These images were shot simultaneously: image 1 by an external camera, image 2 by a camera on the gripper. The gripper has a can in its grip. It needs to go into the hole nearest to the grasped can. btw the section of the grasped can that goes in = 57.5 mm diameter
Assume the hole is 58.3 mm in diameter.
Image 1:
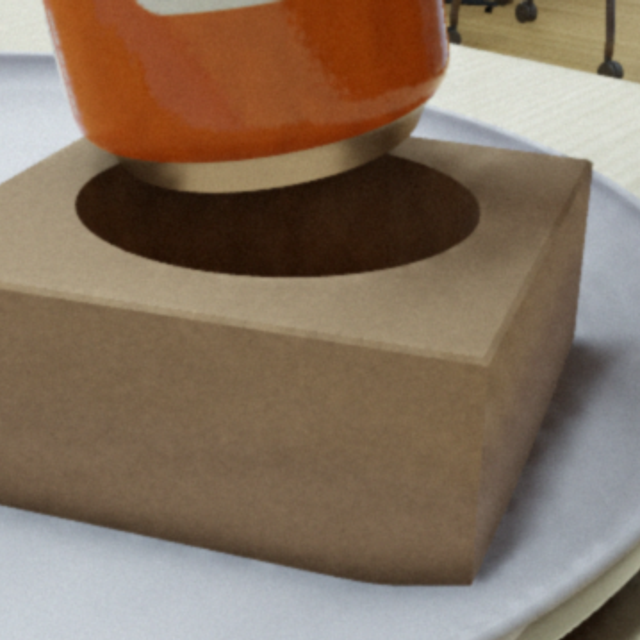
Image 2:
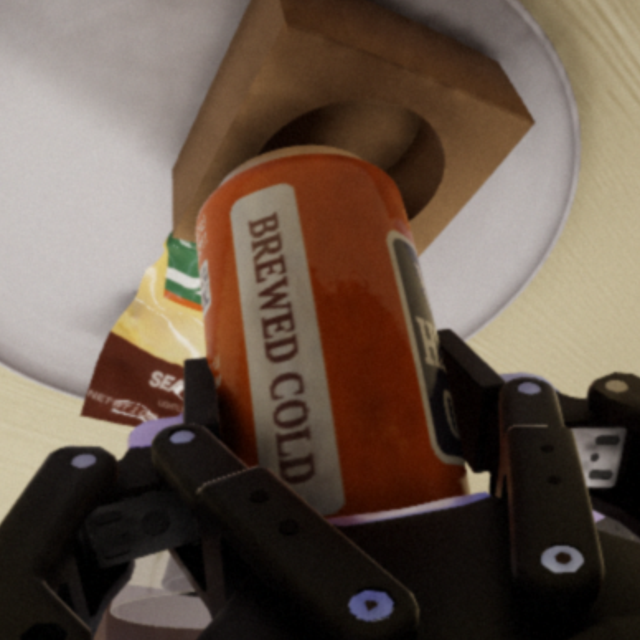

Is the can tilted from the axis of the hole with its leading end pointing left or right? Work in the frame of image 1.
right
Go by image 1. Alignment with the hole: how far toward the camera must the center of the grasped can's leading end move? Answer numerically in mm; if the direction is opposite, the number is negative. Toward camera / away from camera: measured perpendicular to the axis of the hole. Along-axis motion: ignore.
16.5
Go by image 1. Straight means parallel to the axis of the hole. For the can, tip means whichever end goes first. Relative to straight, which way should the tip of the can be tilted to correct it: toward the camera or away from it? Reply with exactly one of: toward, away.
toward
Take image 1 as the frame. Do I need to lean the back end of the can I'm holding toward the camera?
No.
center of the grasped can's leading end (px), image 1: [272, 135]
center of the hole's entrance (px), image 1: [281, 200]
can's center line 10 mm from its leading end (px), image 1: [260, 71]
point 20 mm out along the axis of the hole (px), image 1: [281, 63]
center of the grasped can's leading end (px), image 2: [294, 196]
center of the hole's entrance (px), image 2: [348, 180]
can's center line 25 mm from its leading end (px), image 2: [309, 274]
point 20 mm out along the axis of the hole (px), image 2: [362, 232]
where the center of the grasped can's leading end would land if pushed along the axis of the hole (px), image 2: [292, 184]
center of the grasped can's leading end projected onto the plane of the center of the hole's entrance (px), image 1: [272, 164]
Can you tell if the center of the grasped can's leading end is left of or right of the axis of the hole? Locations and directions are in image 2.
left
